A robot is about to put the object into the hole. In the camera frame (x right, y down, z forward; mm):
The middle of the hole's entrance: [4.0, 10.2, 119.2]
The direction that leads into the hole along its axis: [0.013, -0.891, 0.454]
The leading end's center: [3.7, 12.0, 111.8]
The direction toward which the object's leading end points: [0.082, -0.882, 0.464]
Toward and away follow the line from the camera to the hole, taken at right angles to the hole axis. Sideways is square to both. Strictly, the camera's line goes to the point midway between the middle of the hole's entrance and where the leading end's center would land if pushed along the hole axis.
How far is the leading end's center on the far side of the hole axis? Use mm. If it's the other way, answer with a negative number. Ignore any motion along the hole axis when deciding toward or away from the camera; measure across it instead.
-5.7
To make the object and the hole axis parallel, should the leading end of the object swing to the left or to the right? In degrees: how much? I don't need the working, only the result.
left, 3.9°
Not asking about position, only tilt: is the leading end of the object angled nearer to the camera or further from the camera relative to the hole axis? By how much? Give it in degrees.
further, 0.8°
